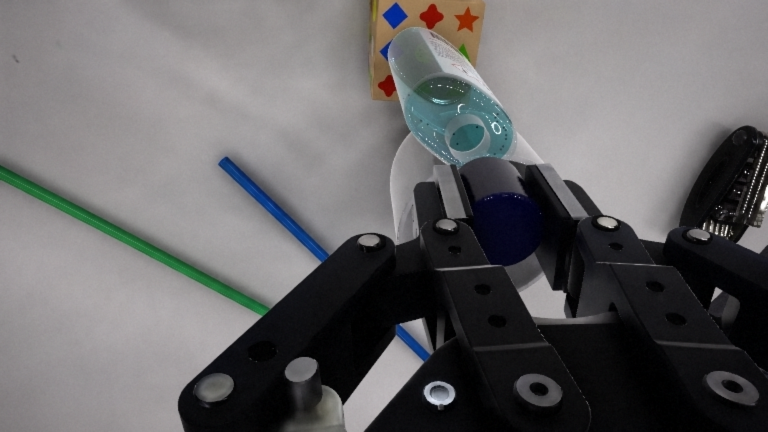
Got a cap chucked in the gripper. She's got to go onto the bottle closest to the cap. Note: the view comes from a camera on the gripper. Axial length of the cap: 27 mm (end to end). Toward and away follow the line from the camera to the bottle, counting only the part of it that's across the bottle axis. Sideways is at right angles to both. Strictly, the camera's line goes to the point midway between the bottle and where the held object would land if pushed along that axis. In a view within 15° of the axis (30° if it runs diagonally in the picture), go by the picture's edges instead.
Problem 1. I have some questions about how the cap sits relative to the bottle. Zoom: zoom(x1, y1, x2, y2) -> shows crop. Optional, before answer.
zoom(370, 60, 560, 250)
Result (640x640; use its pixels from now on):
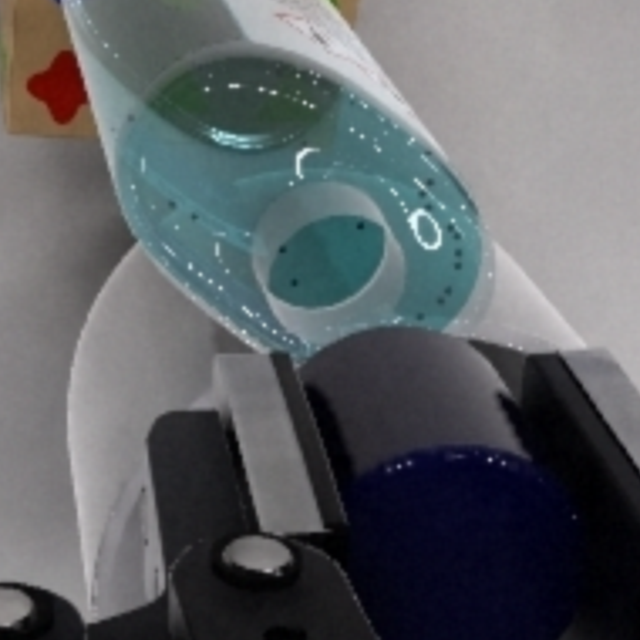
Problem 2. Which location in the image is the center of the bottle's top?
[320, 246]
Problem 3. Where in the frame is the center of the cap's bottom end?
[386, 439]
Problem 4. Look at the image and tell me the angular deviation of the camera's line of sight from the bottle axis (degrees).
26°
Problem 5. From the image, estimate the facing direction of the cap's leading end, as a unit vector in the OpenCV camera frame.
[-0.02, -0.49, 0.87]
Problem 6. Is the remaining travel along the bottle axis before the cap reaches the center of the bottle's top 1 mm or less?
No
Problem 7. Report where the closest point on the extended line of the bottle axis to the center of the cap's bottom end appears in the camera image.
[401, 399]
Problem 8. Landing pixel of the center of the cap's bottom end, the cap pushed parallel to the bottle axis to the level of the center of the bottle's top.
[308, 282]
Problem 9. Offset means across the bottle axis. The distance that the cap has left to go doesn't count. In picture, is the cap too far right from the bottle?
No
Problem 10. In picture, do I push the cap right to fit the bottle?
Yes
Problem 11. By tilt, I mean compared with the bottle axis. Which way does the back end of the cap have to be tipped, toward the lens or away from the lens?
Away from the lens
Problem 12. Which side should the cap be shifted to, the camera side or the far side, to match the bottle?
The camera side, 3.2 mm.
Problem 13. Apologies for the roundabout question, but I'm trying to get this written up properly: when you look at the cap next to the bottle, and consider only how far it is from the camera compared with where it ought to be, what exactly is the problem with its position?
It's too far from the camera
